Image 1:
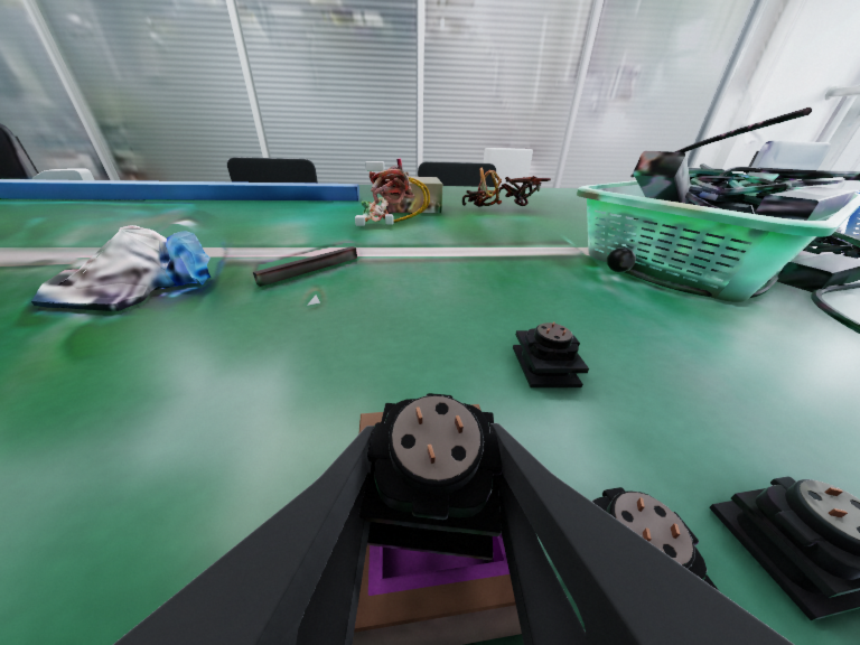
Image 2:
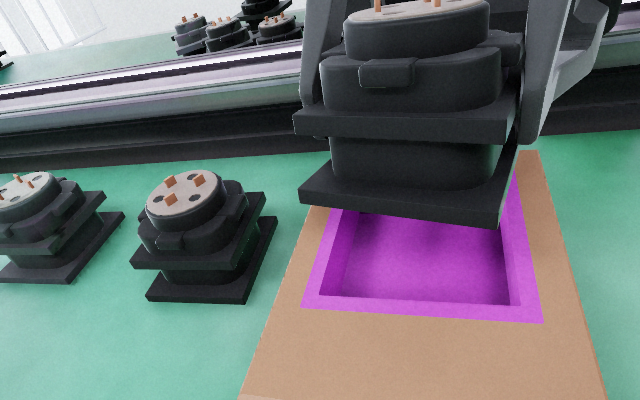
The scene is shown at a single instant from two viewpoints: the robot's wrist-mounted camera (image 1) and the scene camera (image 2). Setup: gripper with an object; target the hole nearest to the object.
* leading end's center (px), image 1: x=433, y=480
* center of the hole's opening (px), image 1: x=434, y=500
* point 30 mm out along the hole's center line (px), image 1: x=436, y=455
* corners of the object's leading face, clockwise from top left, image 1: x=390, y=421, x=485, y=430, x=491, y=560, x=364, y=545
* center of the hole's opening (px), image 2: x=418, y=228
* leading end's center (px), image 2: x=418, y=169
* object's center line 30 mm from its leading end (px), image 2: x=414, y=37
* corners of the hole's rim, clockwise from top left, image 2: x=352, y=177, x=501, y=172, x=521, y=306, x=318, y=295
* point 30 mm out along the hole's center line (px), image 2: x=408, y=127
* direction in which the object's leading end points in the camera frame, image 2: [0.14, 0.87, 0.47]
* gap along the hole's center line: 17.4 mm
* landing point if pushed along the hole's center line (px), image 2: x=423, y=223
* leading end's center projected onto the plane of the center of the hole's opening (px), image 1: x=431, y=504
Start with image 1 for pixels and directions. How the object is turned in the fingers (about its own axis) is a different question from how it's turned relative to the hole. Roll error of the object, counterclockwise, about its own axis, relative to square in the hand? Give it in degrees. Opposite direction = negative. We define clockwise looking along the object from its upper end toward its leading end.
-7
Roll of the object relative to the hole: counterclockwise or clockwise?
clockwise
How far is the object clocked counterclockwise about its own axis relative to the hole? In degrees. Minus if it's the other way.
-13
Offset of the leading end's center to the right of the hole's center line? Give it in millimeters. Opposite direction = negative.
-0.8
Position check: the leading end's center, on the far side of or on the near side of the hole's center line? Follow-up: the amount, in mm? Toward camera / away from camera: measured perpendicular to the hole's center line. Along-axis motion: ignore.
near side, 1.8 mm
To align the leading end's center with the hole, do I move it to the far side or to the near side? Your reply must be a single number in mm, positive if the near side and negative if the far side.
-1.8
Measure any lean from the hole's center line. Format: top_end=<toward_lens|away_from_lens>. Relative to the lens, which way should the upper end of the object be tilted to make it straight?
top_end=away_from_lens
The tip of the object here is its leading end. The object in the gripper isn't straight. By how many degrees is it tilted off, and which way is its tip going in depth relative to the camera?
10°, tip away from the camera
